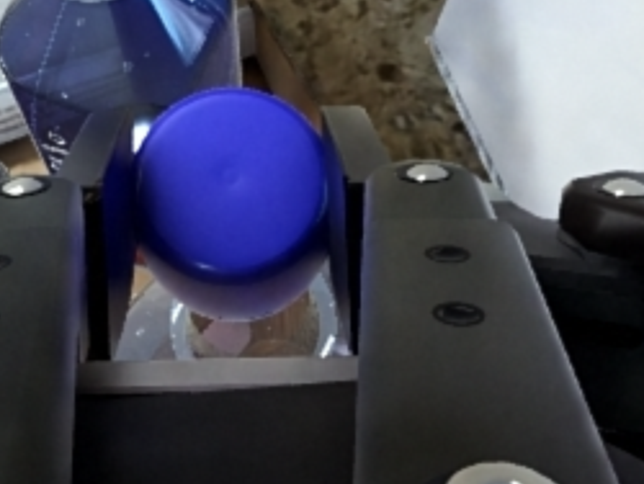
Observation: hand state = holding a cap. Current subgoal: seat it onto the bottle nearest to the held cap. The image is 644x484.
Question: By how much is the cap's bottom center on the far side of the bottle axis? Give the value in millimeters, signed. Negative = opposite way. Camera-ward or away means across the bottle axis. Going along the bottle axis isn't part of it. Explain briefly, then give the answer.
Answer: Bottom at (235, 226), bottle at (247, 289)
Gap along the axis ≈ 30.0 mm
Pushed straight on, it lands at (246, 289)
Its miss has a component of 0.2 px towards the camera
Scale that way ≈ 5.53 px/mm
Offset = 0.2 / 5.53 = 0.0 mm
=> 0.0
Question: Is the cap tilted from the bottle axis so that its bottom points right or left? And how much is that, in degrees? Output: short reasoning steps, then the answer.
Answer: Bottom at (235, 226)
20 mm back along its center line: (230, 180)
If it were straight, that would be at (226, 172)
The difference has a component of 3.1 px right
At about 7.09 px/mm, that's 3.1 / 7.09 = 0.4 mm
Its tail end leans asin(0.4 / 20) = 1° that way, so its bottom points left
=> Left, 1°
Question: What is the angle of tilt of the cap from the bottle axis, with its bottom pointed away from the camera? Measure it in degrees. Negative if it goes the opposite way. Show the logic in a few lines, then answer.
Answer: If it were straight, the cap would be seen about 22° from end-on
It's seen about 18° from end-on
Its tail end leans 22 - 18 = 4° towards the camera, so its bottom points away from the camera
=> 4
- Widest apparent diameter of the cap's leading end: 185 px
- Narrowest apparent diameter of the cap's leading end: 183 px
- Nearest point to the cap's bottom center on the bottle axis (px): (236, 226)
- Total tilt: 4°
